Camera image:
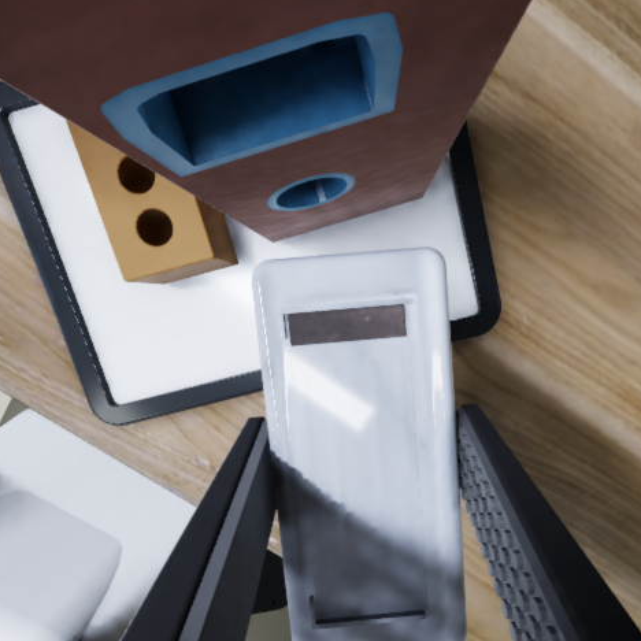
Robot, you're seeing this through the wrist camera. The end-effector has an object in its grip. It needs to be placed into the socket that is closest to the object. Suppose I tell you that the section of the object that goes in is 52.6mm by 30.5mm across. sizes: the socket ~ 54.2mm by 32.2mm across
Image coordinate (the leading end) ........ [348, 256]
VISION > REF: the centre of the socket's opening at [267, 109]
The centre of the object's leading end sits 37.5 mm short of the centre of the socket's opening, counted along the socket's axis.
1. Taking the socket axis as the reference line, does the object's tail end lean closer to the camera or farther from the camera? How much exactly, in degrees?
Closer, 3.0°

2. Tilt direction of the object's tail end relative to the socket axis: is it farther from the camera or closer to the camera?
Closer

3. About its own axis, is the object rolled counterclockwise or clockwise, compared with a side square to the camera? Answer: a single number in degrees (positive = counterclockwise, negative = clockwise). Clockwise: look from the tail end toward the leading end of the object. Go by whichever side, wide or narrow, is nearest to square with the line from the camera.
1.3

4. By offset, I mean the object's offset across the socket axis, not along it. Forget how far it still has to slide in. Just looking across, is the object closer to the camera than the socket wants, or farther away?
farther away

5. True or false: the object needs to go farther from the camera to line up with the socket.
False

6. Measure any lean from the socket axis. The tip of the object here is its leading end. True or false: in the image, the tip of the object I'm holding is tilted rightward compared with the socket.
True

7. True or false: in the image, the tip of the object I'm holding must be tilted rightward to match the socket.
False

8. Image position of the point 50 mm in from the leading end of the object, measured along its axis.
[363, 429]

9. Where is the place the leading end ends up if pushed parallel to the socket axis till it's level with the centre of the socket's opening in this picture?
[307, 115]

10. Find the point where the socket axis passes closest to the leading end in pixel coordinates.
[313, 262]
